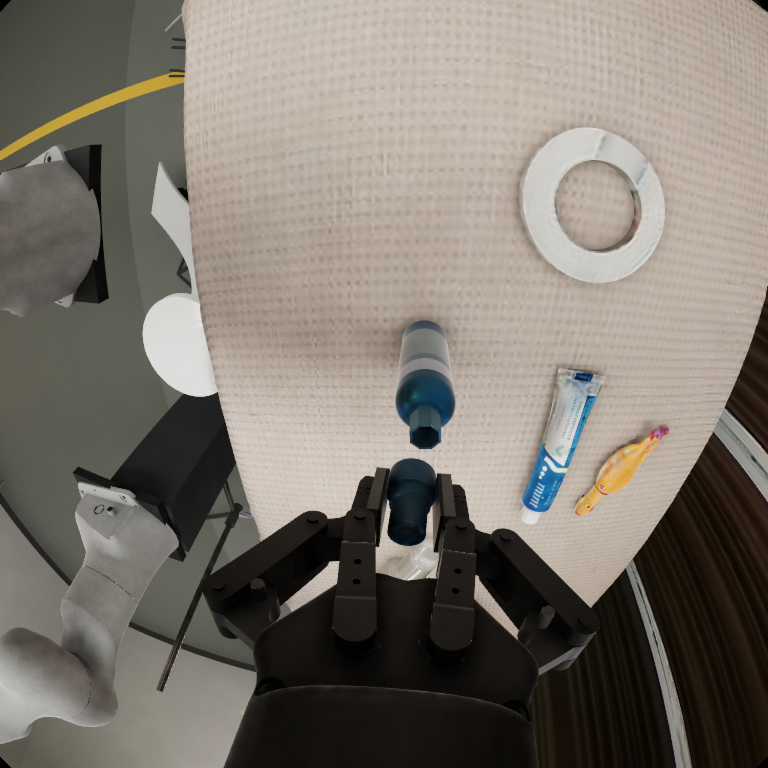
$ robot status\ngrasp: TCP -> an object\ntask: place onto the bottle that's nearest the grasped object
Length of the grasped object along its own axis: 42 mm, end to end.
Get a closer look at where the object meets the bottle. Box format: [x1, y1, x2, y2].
[340, 400, 520, 580]
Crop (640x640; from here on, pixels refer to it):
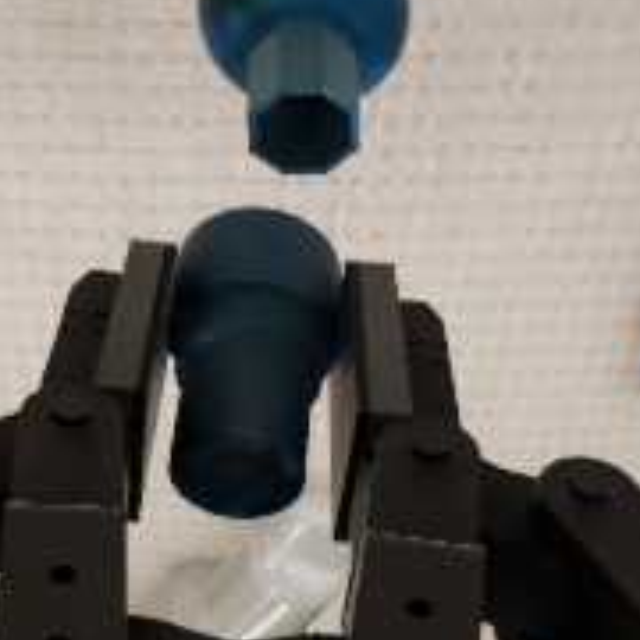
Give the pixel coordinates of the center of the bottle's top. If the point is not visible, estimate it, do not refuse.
[303, 132]
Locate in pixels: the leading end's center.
[260, 267]
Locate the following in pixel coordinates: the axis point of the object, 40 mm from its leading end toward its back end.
[245, 473]
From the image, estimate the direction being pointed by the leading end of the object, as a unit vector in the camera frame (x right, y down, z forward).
[0.11, -0.46, 0.88]
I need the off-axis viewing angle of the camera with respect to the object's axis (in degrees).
42°
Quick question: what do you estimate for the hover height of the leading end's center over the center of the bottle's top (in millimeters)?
22 mm
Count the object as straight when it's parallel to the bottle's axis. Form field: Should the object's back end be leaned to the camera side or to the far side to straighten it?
The back end should be leaned 3° to the far side.
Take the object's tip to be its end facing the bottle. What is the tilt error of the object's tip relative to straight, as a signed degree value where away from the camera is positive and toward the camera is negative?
+3°
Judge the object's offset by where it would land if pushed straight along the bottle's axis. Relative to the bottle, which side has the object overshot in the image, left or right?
Left
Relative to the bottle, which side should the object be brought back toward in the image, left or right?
Right
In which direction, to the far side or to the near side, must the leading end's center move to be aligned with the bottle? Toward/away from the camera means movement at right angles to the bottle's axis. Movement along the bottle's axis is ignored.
Near side
